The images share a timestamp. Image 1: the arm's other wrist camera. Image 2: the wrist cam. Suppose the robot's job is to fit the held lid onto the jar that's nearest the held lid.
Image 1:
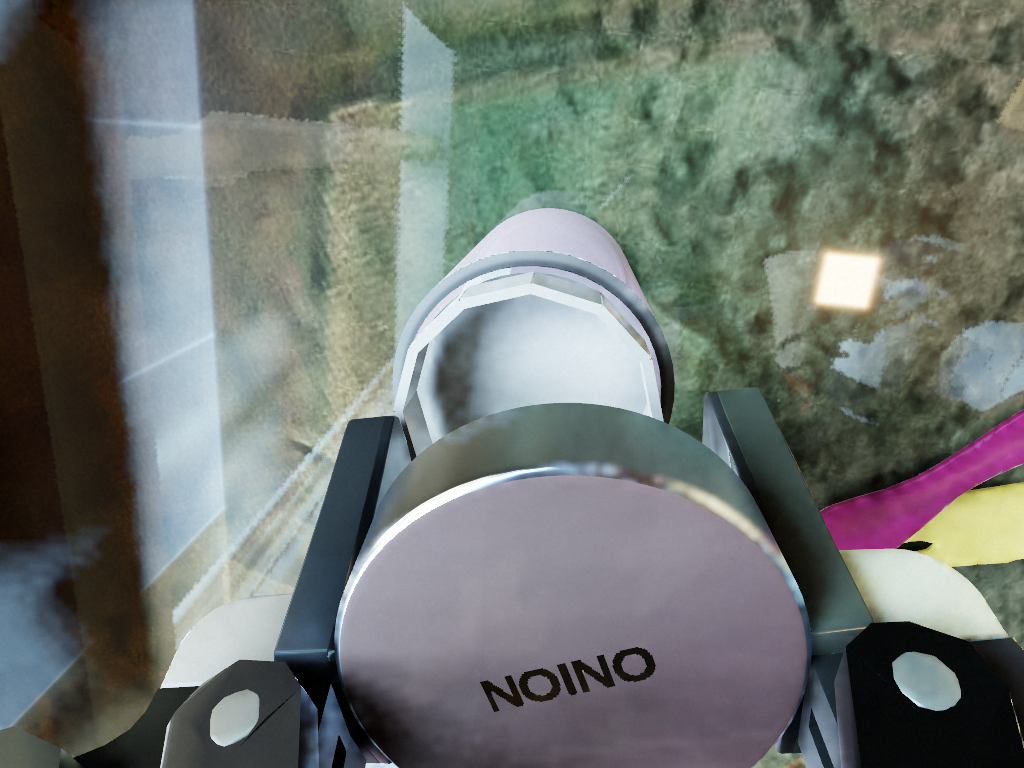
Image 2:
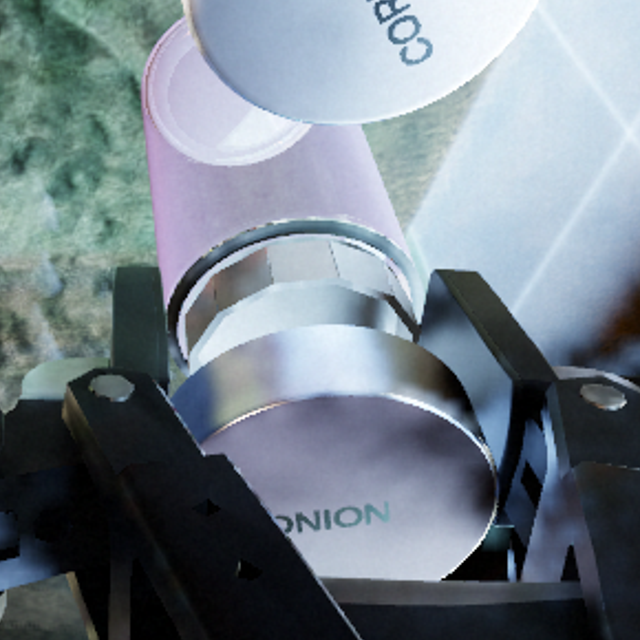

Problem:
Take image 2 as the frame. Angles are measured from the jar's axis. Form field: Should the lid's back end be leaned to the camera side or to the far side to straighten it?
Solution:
The back end should be leaned 4.9° to the far side.
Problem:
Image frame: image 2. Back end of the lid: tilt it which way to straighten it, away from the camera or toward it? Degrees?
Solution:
Away from the camera, 4.9°
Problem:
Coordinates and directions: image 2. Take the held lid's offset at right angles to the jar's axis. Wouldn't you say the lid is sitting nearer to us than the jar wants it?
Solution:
Yes
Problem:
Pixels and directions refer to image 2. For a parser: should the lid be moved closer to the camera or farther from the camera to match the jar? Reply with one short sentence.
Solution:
It should be moved farther from the camera.
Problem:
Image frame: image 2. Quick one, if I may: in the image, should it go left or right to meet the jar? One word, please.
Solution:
right
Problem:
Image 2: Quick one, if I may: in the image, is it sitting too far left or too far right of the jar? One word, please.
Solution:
left
